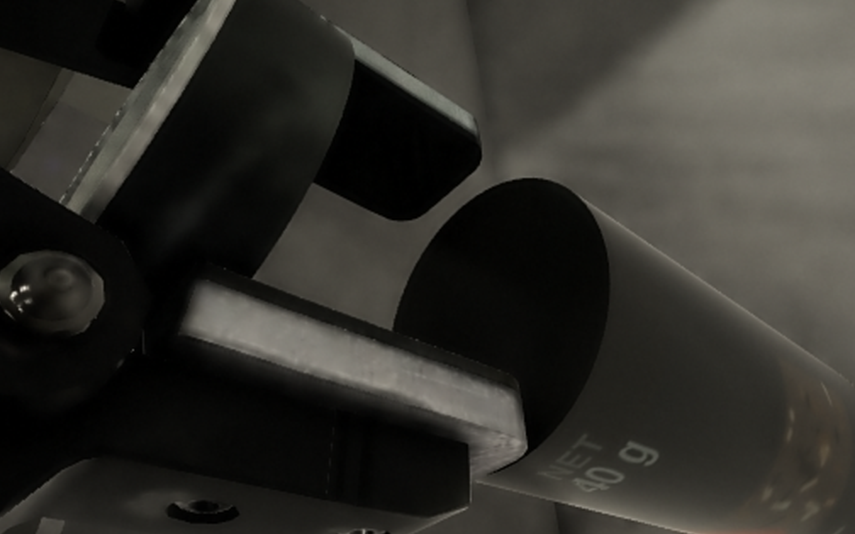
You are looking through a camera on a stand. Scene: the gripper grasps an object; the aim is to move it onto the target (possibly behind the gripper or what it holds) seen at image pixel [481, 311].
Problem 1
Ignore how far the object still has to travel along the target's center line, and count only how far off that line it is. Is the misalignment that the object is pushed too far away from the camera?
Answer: Yes
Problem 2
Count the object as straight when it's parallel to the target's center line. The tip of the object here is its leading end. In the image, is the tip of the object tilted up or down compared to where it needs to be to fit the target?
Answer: down
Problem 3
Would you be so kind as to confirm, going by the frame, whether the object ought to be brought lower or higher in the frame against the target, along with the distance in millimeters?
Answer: Lower, 1.2 mm
